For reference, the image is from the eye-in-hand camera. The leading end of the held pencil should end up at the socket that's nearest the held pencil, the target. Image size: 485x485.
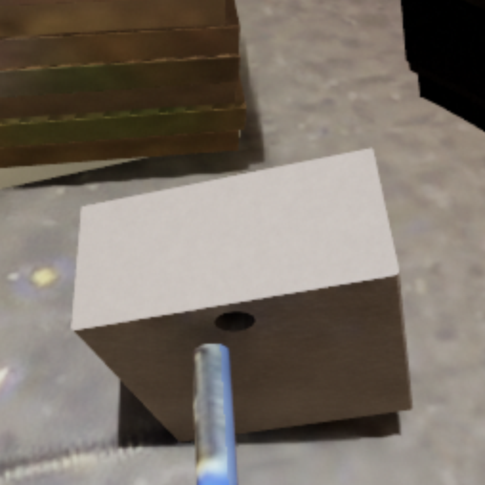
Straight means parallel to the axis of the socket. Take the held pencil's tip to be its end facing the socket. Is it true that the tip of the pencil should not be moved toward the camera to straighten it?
No

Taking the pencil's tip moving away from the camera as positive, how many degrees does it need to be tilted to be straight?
-3°

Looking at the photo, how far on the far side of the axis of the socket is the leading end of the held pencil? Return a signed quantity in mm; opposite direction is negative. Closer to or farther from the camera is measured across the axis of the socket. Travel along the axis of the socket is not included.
4.6

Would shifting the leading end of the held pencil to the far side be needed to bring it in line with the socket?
no

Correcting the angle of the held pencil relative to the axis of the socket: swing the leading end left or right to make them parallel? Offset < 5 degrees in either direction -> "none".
none

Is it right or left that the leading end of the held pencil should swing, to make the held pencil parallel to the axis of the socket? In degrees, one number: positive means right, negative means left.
1

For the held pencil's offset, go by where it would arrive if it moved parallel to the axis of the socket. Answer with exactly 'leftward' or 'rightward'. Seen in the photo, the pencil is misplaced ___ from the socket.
leftward

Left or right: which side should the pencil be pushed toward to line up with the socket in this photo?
right

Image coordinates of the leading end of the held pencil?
[210, 353]

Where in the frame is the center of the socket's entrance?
[234, 321]

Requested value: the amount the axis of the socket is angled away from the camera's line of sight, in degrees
61

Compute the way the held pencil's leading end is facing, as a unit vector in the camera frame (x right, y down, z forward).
[-0.07, -0.80, 0.60]

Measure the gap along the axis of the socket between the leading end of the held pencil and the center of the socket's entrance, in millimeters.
5.2

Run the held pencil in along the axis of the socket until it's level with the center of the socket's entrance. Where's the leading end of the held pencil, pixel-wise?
[210, 332]

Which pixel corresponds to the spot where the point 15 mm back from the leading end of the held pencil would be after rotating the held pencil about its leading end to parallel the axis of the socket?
[213, 416]
